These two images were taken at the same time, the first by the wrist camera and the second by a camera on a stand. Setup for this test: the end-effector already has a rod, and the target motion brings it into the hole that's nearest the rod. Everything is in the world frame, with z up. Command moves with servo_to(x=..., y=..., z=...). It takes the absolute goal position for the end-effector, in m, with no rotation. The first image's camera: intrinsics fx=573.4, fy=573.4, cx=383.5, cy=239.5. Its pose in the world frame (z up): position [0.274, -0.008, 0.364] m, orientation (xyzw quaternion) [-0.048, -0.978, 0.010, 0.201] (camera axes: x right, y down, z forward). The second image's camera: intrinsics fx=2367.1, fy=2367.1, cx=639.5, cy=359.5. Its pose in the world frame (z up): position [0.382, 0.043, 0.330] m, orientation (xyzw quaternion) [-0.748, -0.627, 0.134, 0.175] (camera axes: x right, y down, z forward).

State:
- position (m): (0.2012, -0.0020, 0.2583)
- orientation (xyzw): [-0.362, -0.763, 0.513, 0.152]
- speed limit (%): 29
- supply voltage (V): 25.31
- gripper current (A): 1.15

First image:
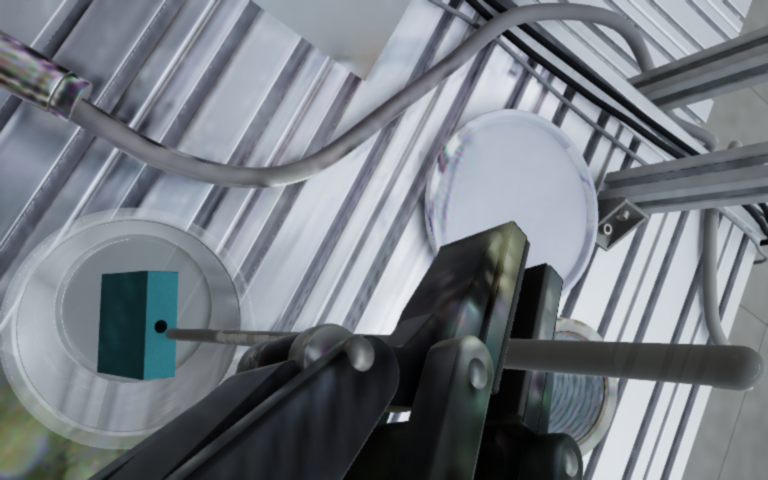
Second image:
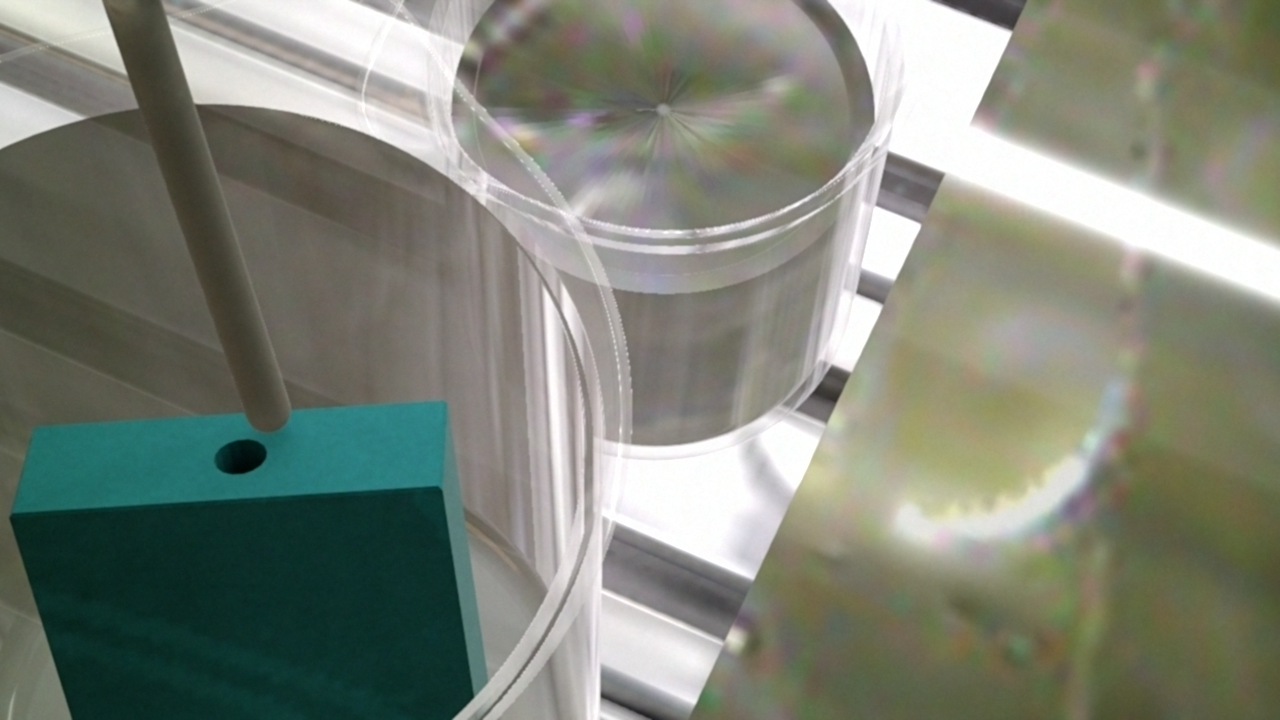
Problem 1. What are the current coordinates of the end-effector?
(0.2012, -0.0020, 0.2583)

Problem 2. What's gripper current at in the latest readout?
1.15 A
